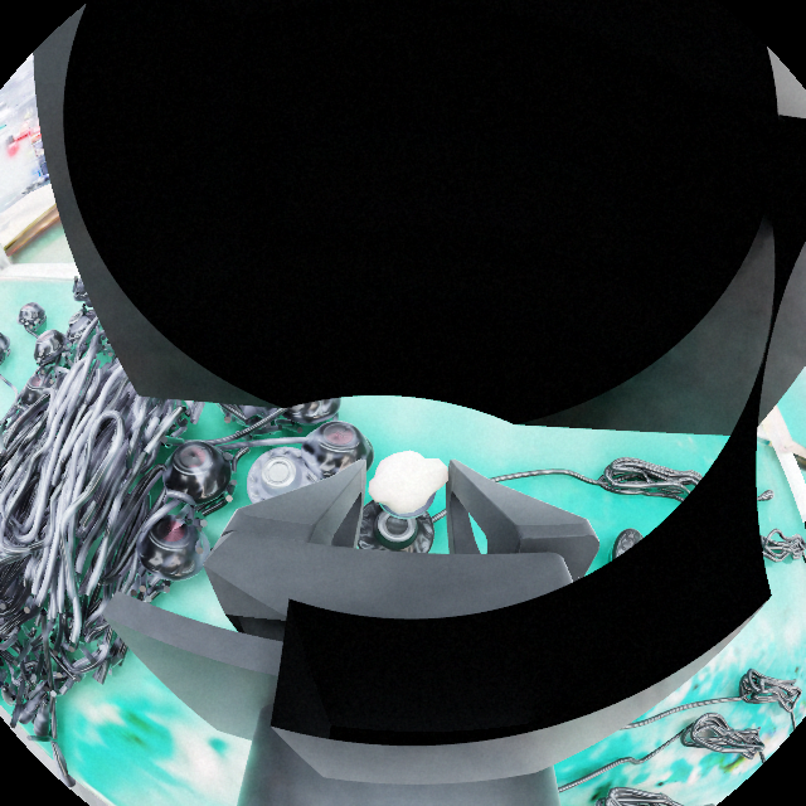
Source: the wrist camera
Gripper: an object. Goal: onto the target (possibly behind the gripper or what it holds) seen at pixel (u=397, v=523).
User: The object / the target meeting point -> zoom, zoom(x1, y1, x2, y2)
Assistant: zoom(340, 450, 470, 580)
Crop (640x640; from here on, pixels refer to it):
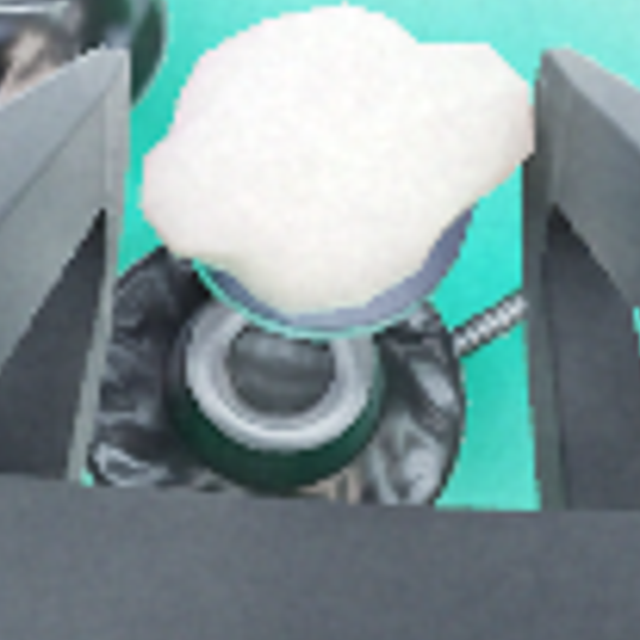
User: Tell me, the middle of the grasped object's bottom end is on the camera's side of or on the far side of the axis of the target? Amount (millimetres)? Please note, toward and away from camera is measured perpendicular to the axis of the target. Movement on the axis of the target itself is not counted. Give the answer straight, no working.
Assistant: 7 mm to the far side
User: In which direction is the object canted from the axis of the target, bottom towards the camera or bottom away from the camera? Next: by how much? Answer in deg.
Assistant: 14° away
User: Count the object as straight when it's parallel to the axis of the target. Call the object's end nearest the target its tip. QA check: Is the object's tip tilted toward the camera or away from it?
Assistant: The tip is tilted 14° away from the camera.
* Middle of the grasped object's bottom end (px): (324, 195)
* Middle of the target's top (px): (281, 362)
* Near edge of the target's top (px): (254, 449)
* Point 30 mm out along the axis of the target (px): (314, 253)
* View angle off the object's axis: 10°
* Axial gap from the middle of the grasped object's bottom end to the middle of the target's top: 27 mm
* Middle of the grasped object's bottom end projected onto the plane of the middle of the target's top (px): (292, 300)
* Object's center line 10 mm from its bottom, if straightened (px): (338, 146)
